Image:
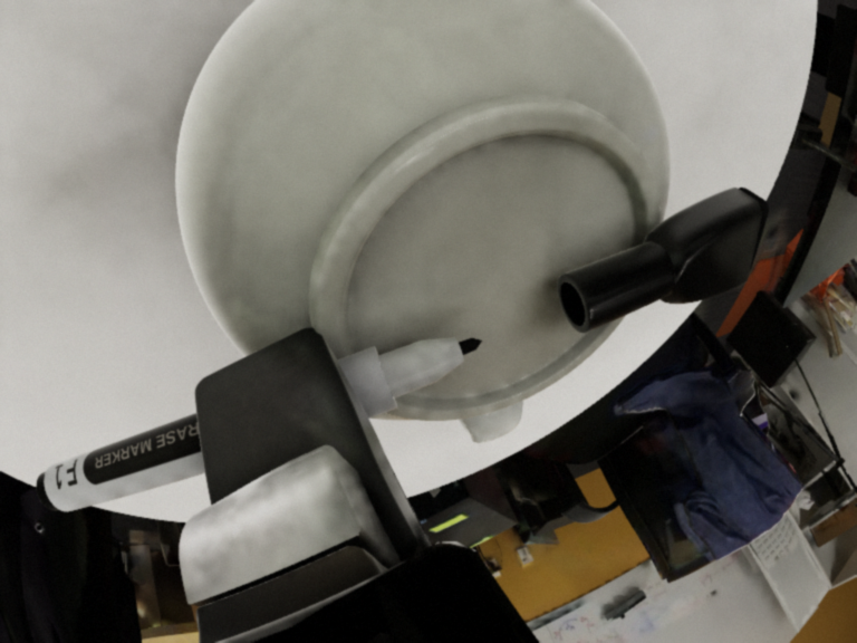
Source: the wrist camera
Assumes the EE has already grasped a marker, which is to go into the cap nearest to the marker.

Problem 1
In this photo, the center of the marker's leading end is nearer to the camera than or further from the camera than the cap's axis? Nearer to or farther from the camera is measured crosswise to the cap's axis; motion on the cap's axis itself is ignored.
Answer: further
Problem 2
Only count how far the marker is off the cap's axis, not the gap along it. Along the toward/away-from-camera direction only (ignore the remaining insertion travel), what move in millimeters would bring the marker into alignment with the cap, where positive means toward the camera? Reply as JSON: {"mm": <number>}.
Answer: {"mm": 2.5}
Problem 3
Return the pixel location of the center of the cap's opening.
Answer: (572, 304)
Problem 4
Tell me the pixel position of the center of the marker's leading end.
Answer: (482, 340)
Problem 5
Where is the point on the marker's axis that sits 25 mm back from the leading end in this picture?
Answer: (331, 397)
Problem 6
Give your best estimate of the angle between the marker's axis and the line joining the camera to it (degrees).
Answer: 78
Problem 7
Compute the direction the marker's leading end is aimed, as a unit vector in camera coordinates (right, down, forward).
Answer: [0.93, -0.34, 0.11]
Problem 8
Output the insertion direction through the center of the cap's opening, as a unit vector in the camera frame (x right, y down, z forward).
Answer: [0.93, -0.35, 0.10]
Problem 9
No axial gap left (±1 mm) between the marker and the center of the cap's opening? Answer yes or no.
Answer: no
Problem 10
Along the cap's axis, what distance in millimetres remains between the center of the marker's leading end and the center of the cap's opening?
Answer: 15.4 mm
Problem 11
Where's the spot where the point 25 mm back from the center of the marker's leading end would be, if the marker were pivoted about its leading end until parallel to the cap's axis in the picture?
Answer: (331, 397)
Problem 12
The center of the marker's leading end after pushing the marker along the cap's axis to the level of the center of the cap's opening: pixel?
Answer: (566, 306)
